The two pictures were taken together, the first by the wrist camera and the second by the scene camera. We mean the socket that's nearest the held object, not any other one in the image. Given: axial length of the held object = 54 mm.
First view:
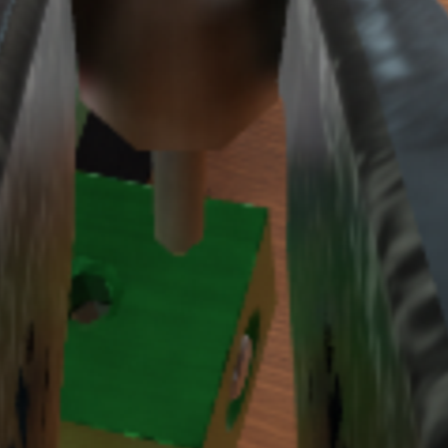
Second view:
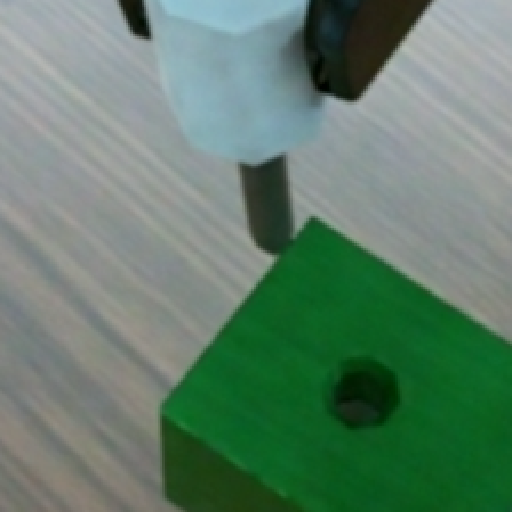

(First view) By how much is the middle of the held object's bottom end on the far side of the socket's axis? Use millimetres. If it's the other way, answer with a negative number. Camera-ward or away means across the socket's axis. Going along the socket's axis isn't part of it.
-6
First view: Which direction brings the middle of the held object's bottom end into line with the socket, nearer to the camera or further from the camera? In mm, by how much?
Further, 6 mm
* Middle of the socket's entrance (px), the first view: [83, 293]
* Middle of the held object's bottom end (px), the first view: [178, 247]
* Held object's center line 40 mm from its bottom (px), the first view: [179, 9]
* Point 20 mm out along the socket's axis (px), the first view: [53, 215]
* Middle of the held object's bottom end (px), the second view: [275, 249]
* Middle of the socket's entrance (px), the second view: [360, 392]
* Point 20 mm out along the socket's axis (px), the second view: [371, 316]
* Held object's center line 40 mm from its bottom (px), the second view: [244, 43]
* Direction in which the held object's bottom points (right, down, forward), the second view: [0.08, 0.39, 0.92]
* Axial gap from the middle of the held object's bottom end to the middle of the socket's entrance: 20 mm
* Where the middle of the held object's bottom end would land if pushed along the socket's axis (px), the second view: [270, 327]
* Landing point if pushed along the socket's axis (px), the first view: [195, 322]
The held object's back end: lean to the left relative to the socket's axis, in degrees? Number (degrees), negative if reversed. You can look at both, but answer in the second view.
5
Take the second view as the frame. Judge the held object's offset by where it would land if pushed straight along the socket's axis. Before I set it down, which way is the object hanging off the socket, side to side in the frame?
Left
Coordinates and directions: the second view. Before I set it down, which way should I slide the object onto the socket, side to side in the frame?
Right
